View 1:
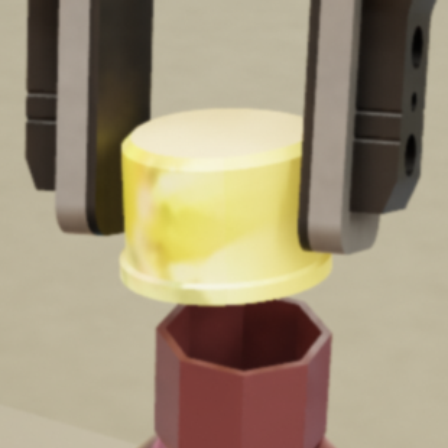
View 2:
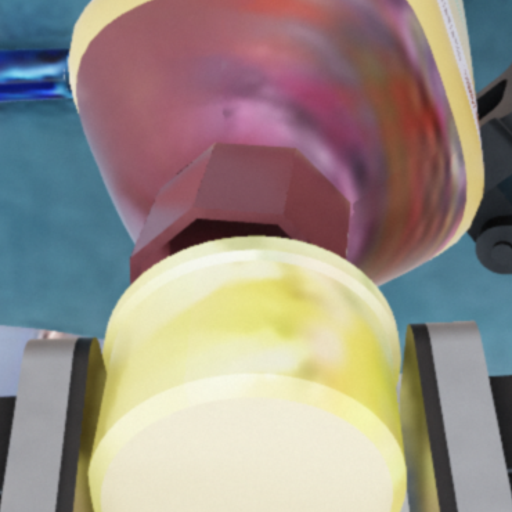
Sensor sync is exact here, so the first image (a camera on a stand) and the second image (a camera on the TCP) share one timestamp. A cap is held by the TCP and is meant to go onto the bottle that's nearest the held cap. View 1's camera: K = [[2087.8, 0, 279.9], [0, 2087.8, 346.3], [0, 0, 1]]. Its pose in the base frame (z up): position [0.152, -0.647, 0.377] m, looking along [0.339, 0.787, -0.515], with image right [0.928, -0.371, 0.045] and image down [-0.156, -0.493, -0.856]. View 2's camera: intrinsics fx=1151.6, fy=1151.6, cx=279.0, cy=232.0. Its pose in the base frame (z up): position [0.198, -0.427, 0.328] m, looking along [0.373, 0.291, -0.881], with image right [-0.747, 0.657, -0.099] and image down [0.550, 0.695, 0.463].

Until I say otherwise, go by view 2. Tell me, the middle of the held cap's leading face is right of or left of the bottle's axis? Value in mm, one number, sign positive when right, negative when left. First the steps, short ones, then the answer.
Leading end at [252, 351], bottle at [235, 306]
Gap along the axis ≈ 9.9 mm
Pushed straight on, it lands at [262, 306]
Its miss has a component of 25.7 px right
Scale that way ≈ 8.23 px/mm
Offset = 25.7 / 8.23 = 3.1 mm
Final answer: 3.1
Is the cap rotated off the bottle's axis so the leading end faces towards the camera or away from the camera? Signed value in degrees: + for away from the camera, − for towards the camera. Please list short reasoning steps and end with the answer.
If it were straight, the cap would be seen about 34° from end-on
It's seen about 40° from end-on
Its rear end leans 40 - 34 = 6° away from the camera, so its leading end points towards the camera
Final answer: -6
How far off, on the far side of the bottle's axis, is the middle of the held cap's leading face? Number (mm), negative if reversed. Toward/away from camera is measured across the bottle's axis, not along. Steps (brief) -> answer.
View 2: leading end at [252, 351], bottle at [235, 306]
View 1: leading end at [226, 271], bottle at [243, 329]
Let g be the gap along the axis, d the offset away from view 2's camera, and s the offset to the right in view 2
s ≈ 3.1 mm
In view 2 it looks 4.5 mm out along the axis: 0.53 g + 0.85 d - 0.02 s = 4.5
In view 1 it looks 9.0 mm out along the axis: 0.86 g + 0.43 d + 0.26 s = 9.0
Solving: g = 9.9 mm, d = -0.8 mm
Final answer: -0.8
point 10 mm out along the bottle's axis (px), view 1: [246, 274]
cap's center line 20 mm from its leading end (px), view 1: [221, 148]
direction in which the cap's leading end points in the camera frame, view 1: [0.03, 0.92, 0.38]
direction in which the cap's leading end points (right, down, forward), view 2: [-0.02, -0.56, 0.83]
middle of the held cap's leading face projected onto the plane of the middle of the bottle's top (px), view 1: [224, 325]
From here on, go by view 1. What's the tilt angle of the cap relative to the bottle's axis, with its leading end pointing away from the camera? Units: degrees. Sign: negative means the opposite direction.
-9
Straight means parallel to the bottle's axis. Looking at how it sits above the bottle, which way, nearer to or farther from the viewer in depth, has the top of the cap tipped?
Away from the viewer
